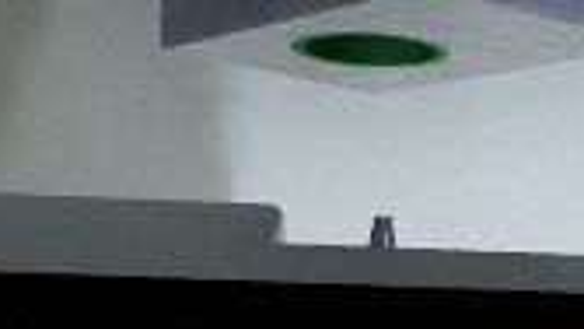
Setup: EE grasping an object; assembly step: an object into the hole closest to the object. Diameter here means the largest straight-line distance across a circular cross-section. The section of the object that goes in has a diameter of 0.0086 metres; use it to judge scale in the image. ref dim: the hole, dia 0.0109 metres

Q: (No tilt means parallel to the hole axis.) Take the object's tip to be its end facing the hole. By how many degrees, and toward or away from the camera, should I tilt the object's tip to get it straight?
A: 4 degrees, away from the camera.
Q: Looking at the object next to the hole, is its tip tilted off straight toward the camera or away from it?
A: Its tip is tilted off toward the camera.
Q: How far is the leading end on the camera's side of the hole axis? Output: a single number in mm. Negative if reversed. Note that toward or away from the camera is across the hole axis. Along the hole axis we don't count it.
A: 1.9
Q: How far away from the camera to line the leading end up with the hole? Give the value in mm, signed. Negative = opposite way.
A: 1.9
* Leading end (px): (383, 216)
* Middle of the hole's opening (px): (369, 50)
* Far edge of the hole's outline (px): (369, 64)
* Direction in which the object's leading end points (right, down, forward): [0.03, -1.00, -0.07]
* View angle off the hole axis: 78°
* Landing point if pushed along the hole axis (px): (390, 46)
